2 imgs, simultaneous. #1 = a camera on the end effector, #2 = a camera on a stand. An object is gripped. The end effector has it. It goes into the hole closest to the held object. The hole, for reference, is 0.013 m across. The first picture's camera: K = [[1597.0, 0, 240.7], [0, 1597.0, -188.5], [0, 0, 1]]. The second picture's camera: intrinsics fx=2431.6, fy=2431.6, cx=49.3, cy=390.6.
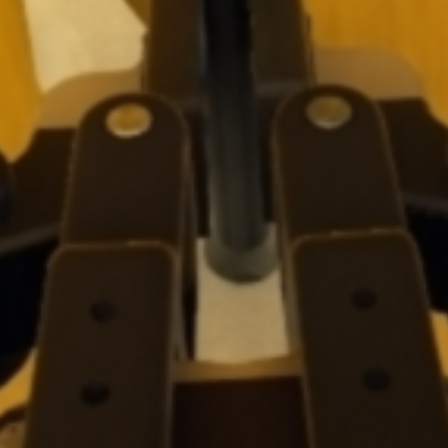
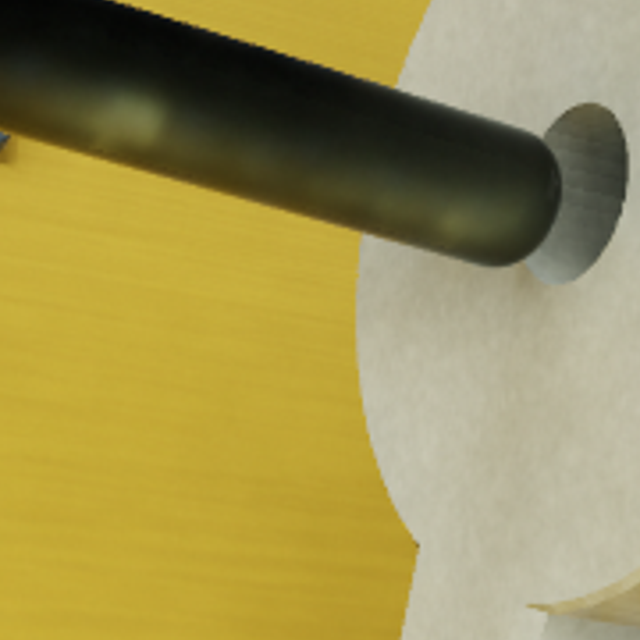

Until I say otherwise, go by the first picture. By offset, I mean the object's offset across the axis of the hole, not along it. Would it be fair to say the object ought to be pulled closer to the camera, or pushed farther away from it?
pulled
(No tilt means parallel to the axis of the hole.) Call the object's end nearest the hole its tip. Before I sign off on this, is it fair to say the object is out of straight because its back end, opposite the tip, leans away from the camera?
No
